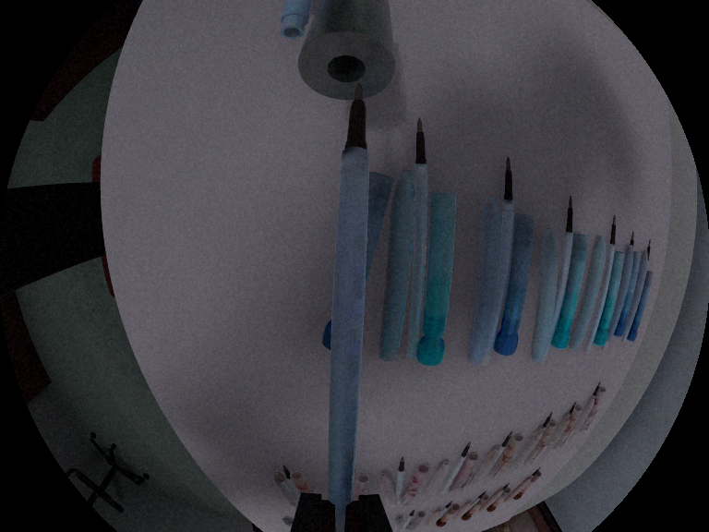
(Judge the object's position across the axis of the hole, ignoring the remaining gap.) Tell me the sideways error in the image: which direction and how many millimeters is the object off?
Right, 3.4 mm
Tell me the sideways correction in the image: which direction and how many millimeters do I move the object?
Left, 3.4 mm
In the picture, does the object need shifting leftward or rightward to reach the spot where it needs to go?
It needs shifting leftward.
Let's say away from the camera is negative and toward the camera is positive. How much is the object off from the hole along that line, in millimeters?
-1.9 mm
